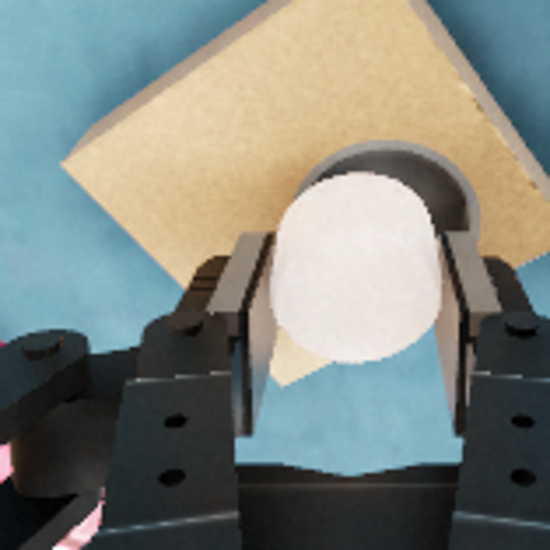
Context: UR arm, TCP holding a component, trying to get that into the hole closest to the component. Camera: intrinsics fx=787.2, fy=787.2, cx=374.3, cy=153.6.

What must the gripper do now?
Swing the component's tail end 4° left, pivoting on its leading end. Move the component 0.006 m right and 0.002 m to the far side. Then push it straight in.
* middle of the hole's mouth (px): x=385, y=223
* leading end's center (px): x=355, y=238
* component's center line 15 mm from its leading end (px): x=355, y=283
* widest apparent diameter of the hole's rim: 171 px
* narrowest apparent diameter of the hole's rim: 142 px
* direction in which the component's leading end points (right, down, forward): [-0.02, -0.48, 0.87]
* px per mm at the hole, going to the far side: 3.8
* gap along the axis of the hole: 0.010 m
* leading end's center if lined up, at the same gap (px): x=383, y=249
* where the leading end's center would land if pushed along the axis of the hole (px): x=358, y=212
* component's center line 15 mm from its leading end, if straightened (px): x=350, y=283
